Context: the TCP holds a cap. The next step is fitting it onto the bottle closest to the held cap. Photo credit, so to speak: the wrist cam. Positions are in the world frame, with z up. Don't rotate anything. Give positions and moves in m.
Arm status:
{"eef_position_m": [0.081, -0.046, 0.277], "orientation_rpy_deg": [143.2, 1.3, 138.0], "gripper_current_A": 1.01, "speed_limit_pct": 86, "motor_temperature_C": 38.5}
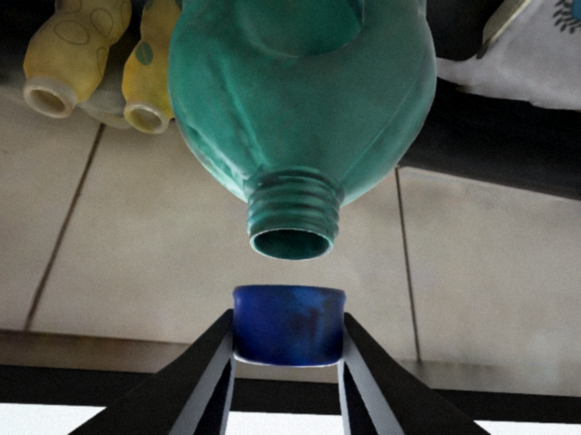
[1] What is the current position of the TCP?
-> [0.081, -0.046, 0.277]
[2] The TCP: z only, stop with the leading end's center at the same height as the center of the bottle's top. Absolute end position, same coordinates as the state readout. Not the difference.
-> [0.081, -0.046, 0.263]
